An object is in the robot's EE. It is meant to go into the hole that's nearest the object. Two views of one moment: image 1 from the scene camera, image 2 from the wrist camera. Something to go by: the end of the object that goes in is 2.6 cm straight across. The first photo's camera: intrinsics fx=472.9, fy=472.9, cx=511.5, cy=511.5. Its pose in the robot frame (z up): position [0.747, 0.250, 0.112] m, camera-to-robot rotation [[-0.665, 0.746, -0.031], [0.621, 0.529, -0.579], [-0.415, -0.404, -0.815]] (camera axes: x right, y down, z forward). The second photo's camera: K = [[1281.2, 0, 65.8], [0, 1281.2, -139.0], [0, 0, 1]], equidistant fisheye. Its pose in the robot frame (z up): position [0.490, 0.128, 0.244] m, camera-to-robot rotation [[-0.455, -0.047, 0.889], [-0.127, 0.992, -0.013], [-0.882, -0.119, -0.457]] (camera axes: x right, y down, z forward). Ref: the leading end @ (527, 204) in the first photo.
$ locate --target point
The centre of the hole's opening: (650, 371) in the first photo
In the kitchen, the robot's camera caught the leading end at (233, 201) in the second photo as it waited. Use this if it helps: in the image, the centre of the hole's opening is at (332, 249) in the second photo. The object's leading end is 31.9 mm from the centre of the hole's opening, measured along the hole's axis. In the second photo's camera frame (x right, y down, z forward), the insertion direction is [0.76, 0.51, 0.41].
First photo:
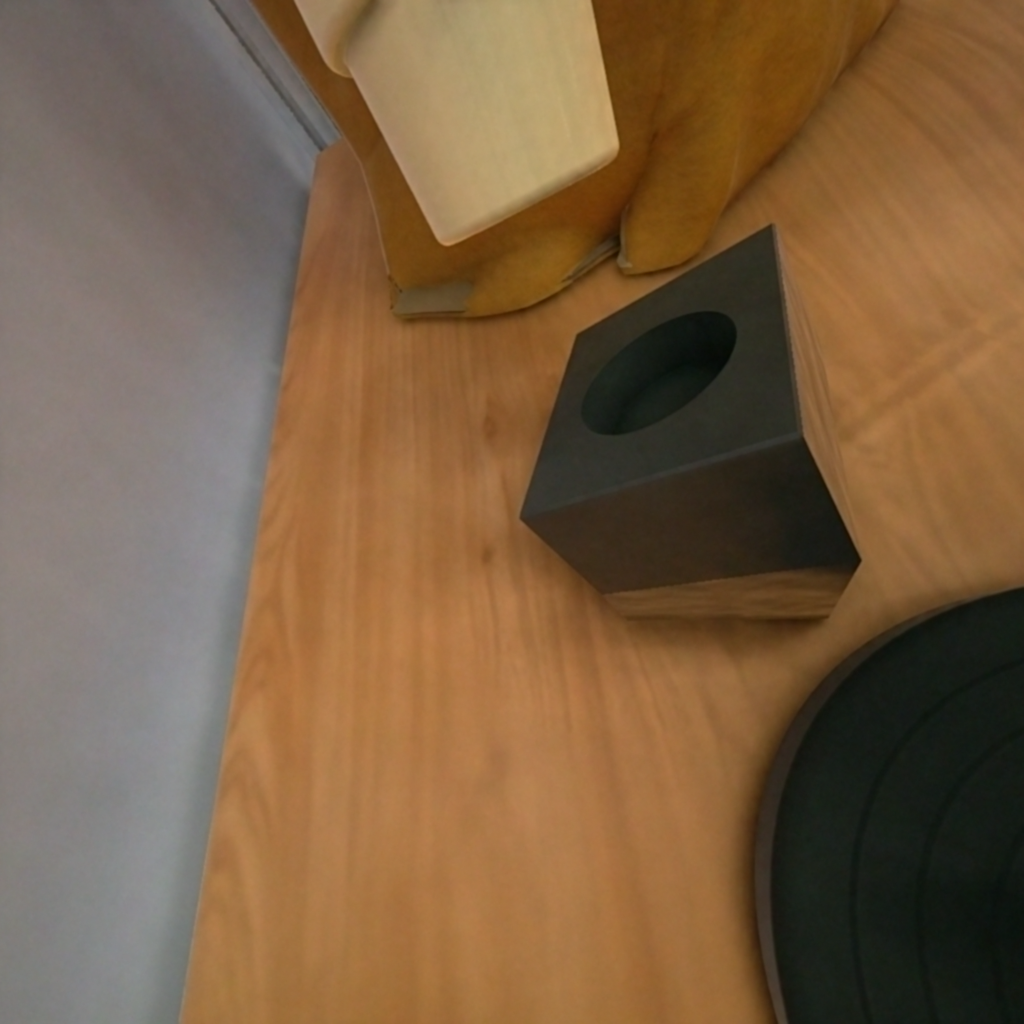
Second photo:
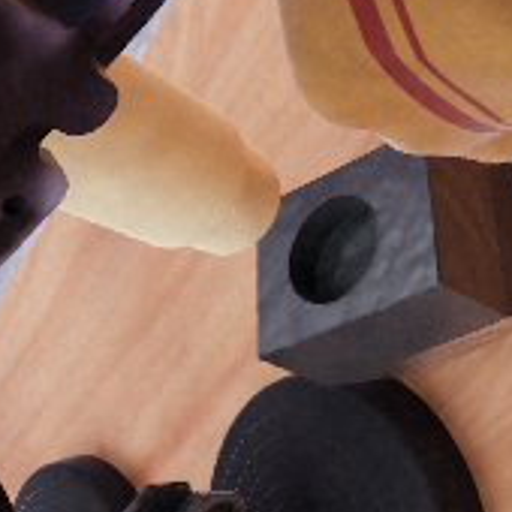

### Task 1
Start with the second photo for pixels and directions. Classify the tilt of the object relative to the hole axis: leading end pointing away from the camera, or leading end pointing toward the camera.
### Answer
away
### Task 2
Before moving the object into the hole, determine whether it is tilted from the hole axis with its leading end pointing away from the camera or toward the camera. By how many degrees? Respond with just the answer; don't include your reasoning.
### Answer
away, 17 degrees
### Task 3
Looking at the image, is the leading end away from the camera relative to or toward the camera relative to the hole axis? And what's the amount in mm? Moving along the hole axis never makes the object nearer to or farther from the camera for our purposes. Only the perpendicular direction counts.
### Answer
away, 2.0 mm
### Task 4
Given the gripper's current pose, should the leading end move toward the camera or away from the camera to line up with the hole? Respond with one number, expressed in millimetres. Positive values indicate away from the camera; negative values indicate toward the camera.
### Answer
-2.0
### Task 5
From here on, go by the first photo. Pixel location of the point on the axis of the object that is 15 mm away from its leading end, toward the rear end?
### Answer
(476, 62)
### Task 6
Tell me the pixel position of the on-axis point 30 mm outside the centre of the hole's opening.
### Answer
(543, 207)
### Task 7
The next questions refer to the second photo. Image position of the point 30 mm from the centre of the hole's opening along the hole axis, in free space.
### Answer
(245, 204)
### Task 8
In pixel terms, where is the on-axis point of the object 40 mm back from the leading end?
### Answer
(130, 150)
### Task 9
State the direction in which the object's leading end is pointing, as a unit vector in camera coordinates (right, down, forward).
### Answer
[0.61, 0.45, 0.66]
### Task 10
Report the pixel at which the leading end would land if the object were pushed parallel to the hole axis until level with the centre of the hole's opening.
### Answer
(325, 248)
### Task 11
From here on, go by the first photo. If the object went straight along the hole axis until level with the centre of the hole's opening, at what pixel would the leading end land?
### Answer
(645, 381)
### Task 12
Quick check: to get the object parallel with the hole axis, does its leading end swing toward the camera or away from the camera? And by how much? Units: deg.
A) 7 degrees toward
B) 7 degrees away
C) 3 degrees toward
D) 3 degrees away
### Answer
B
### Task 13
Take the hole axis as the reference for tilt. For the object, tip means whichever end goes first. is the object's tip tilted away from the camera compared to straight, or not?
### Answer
no
